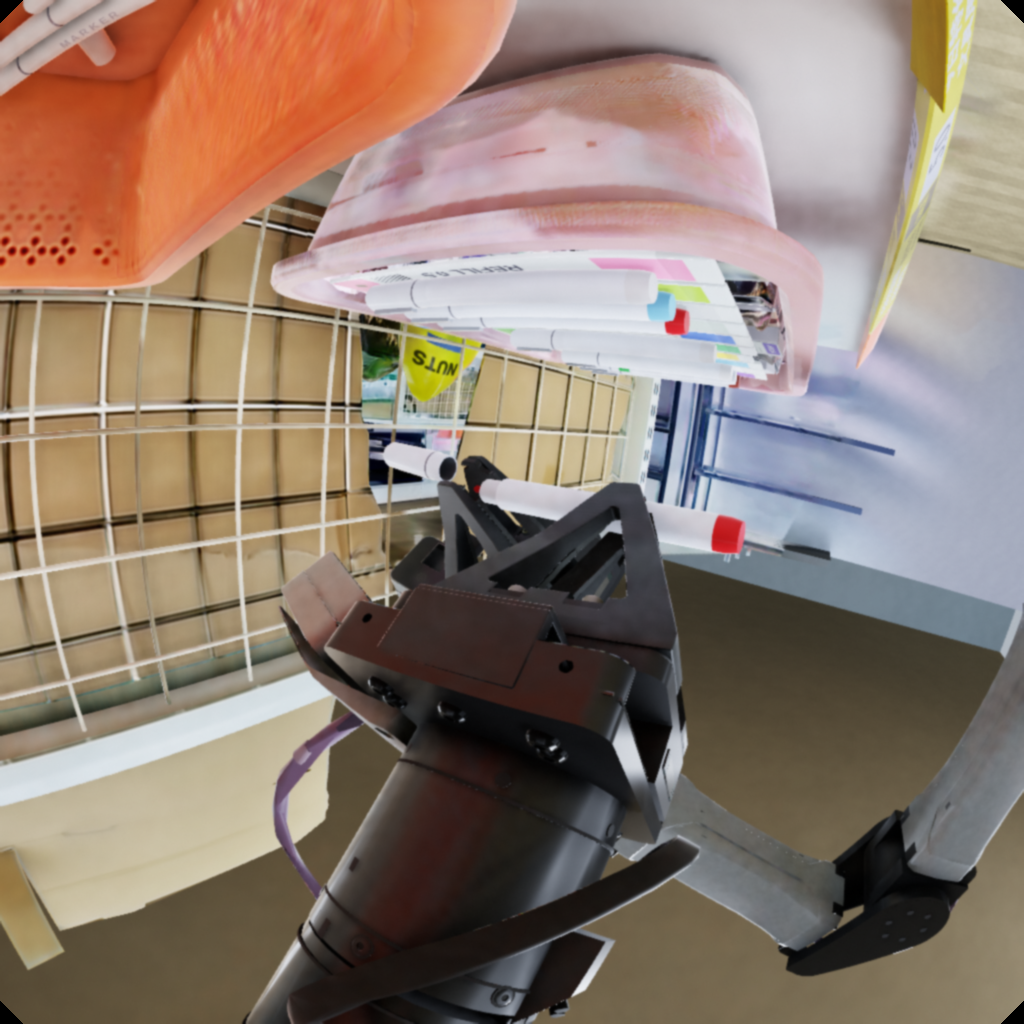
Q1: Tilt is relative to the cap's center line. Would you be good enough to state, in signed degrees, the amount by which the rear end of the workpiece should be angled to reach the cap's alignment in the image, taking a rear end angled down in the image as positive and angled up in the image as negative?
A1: +5°
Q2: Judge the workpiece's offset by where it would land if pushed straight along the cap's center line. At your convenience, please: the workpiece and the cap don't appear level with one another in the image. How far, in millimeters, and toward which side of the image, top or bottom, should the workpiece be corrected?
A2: Toward the top, 5.2 mm
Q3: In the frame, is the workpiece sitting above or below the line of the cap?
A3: Below
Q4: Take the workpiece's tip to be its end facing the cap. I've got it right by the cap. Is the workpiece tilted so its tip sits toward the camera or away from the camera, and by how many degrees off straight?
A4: Tip away from the camera, 4°
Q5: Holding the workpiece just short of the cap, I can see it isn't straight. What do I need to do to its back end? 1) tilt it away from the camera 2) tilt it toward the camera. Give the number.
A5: 1
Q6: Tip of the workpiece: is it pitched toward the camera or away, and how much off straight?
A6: Away, 4°
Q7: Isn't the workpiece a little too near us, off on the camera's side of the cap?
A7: Yes
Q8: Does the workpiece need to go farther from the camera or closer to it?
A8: Farther from the camera, by 1.8 mm.
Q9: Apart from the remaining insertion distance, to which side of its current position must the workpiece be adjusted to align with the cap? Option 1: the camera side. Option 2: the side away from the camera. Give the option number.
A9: 2
